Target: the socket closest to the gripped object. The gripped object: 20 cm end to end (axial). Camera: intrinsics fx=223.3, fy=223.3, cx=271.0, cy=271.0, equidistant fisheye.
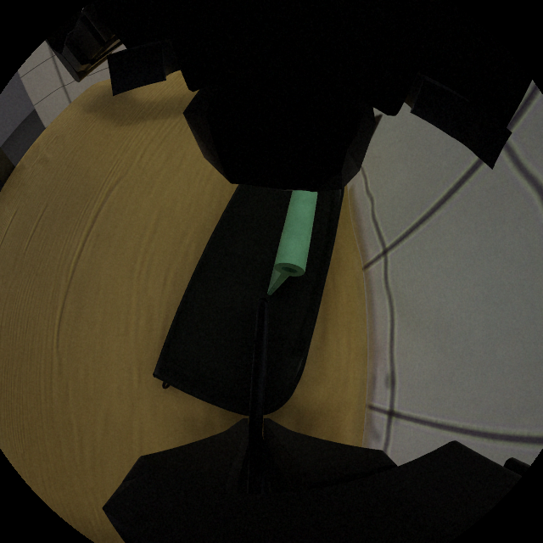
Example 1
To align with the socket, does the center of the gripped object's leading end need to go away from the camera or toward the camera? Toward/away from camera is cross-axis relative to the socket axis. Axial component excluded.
toward
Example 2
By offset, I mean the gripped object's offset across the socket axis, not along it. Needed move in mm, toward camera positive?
6 mm
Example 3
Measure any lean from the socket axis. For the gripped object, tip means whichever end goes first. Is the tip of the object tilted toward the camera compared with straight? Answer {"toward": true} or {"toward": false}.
{"toward": true}
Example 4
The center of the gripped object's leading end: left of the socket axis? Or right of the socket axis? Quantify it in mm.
left, 8 mm
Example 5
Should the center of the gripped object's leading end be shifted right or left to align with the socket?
right
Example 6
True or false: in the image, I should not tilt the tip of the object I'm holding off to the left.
True
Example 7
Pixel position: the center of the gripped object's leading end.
[263, 297]
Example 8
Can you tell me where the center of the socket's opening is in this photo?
[289, 269]
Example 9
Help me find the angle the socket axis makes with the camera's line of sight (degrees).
66 degrees
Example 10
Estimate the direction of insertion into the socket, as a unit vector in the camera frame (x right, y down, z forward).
[0.22, -0.90, 0.38]
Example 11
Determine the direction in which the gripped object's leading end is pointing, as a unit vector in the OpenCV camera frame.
[0.07, -0.99, 0.10]
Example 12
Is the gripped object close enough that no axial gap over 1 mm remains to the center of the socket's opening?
no
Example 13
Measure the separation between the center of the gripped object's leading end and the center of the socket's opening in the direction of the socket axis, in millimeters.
13 mm
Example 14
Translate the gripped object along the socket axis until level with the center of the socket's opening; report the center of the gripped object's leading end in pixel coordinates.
[270, 270]
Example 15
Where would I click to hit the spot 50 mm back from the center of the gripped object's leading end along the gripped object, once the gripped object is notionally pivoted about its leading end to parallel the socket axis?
[235, 410]
